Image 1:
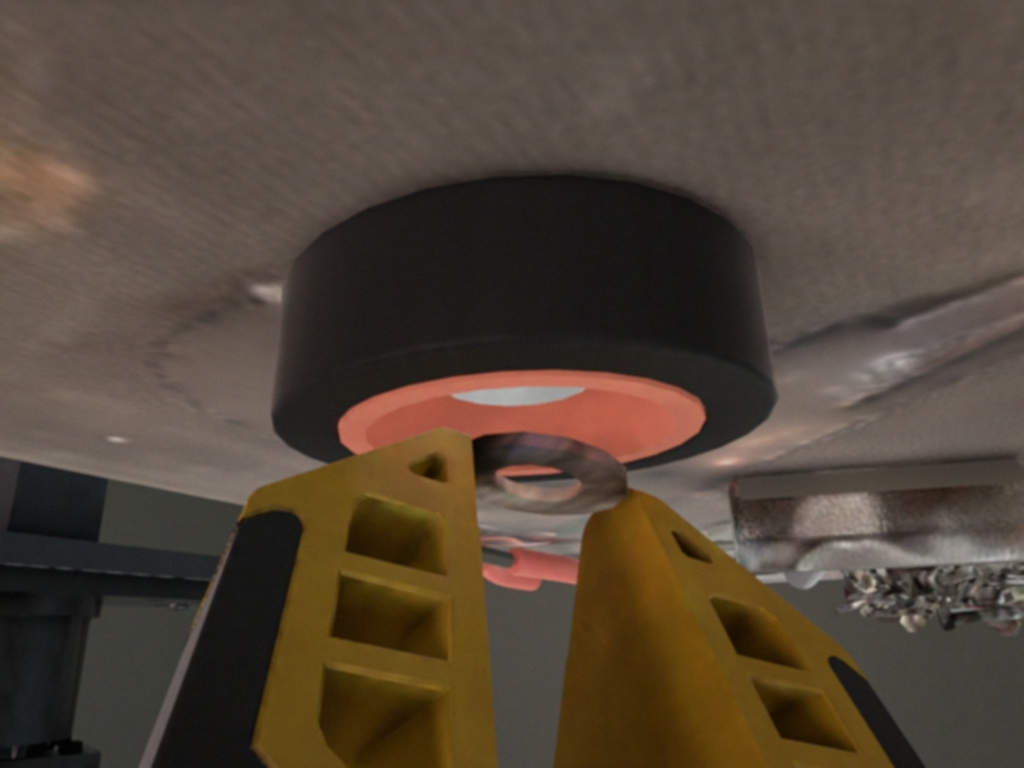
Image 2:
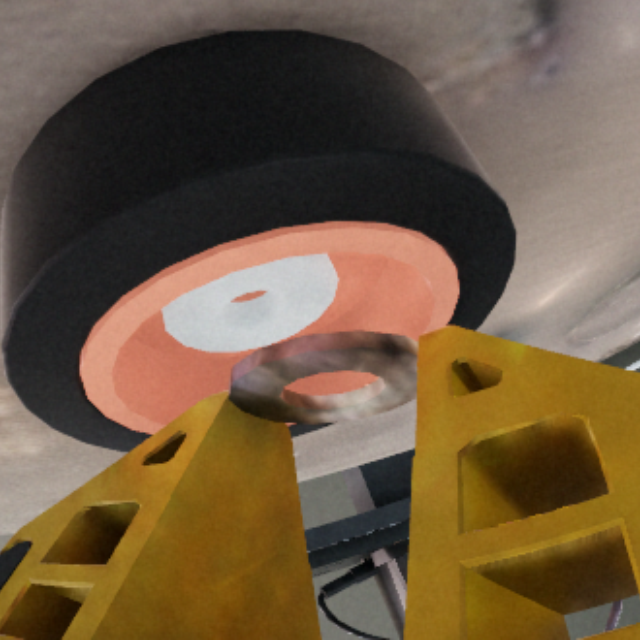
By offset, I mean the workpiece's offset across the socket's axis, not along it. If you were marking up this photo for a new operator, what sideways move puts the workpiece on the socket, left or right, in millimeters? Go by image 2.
Left, 5.6 mm
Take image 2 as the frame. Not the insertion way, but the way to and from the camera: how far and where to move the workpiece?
0.8 mm closer to the camera
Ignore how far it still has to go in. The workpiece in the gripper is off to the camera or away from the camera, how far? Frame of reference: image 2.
Away from the camera, 0.8 mm.
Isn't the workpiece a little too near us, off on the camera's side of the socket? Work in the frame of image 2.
No
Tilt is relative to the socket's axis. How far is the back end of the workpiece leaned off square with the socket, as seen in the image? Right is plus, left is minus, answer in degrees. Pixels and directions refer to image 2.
-13°
